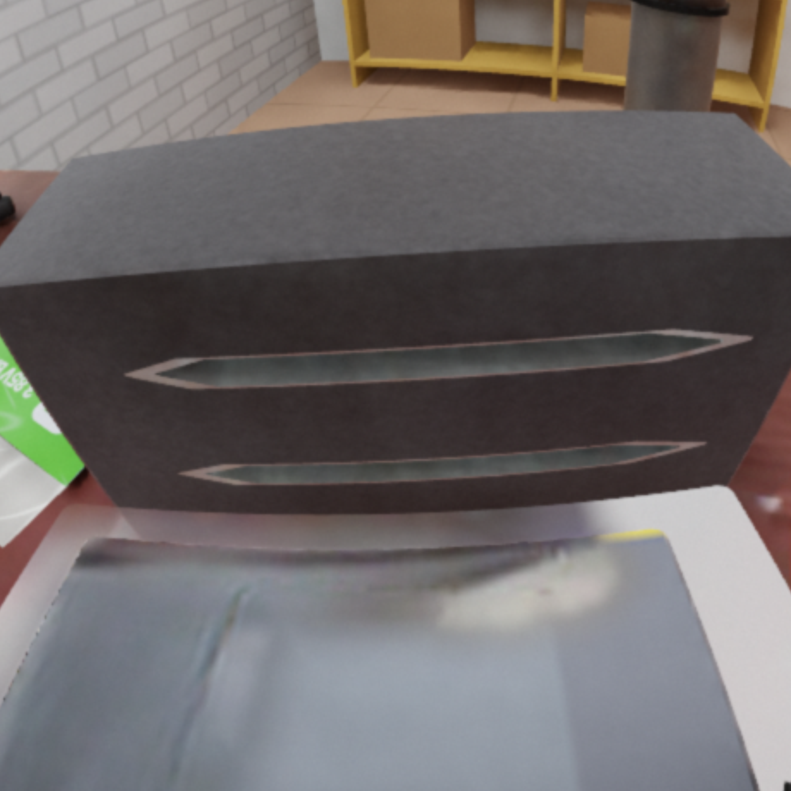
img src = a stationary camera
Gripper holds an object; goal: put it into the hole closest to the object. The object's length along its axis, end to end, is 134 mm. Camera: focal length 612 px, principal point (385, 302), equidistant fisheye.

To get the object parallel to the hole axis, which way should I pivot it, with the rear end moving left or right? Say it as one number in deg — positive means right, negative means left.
0

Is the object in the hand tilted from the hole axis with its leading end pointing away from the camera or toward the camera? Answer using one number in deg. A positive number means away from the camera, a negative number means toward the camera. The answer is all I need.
15

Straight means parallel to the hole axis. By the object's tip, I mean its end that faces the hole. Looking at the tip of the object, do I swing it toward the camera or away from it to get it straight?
Toward
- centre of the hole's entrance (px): (442, 362)
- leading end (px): (380, 510)
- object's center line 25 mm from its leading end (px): (370, 708)
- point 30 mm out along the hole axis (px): (458, 562)
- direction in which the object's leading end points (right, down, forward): [0.03, -0.43, 0.90]
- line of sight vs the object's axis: 45°
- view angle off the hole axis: 46°
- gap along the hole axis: 23.0 mm
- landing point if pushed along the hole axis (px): (382, 364)
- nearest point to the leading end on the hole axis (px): (454, 507)
